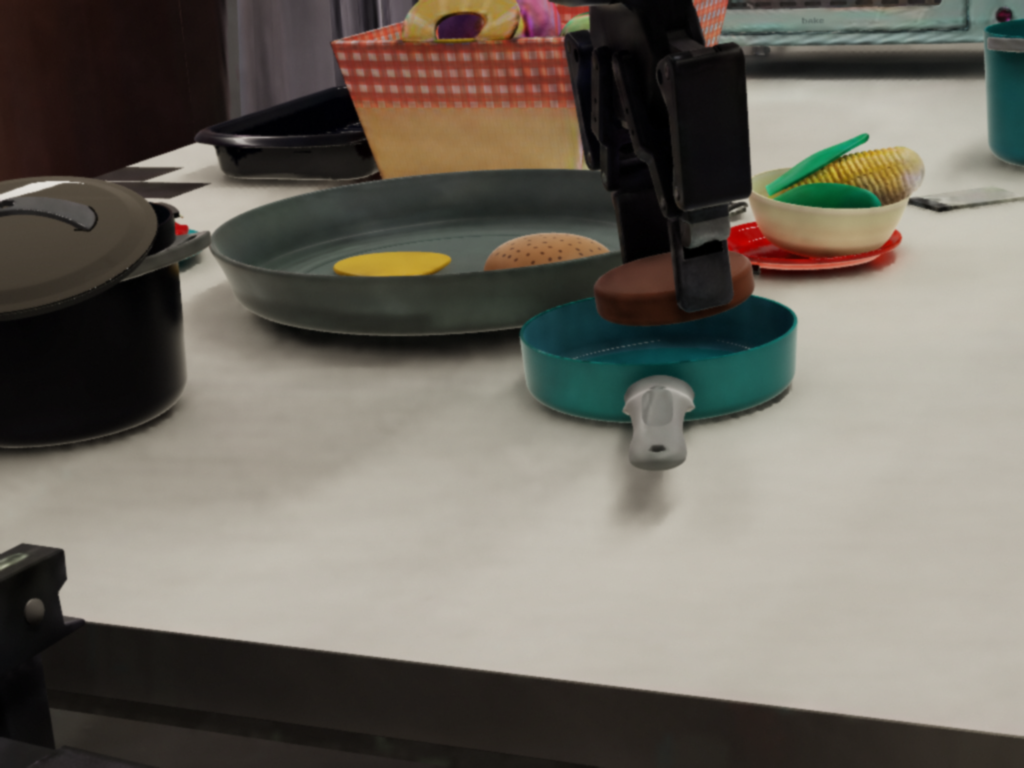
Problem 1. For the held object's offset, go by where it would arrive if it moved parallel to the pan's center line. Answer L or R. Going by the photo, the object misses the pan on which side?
R

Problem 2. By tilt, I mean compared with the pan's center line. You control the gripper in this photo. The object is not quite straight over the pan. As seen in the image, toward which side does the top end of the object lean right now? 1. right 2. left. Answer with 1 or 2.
2

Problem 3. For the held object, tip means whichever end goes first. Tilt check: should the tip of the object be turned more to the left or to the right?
left

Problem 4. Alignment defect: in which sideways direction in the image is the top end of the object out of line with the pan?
Left
